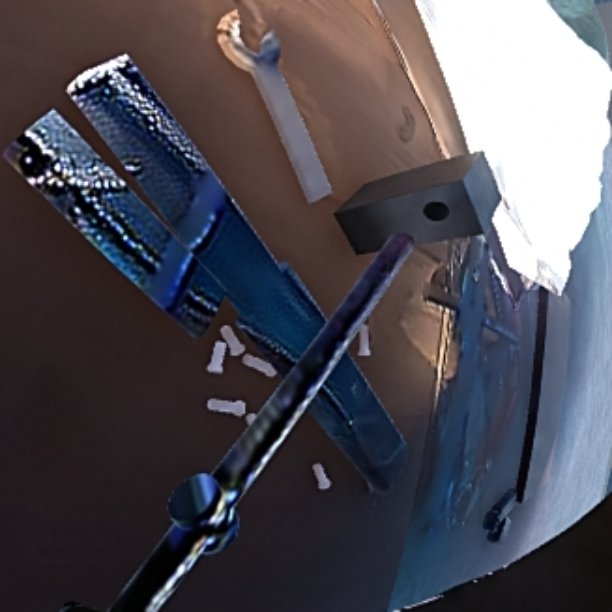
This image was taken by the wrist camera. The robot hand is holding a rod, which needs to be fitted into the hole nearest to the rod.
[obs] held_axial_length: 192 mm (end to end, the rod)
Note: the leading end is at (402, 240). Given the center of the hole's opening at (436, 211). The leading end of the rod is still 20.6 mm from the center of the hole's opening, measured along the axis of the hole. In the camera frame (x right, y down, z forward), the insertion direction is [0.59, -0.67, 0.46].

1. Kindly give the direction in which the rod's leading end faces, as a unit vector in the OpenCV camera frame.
[0.54, -0.67, 0.51]

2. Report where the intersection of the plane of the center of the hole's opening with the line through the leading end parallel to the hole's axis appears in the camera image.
(424, 211)

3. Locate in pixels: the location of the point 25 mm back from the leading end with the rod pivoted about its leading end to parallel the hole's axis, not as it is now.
(367, 286)

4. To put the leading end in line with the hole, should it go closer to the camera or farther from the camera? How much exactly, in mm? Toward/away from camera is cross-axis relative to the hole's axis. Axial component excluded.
3.2 mm closer

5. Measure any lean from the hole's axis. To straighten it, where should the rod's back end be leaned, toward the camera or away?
It should be leaned away from the camera.

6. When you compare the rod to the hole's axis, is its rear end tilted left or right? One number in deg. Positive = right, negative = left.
2

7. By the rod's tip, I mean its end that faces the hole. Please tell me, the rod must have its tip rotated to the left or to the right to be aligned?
To the right.
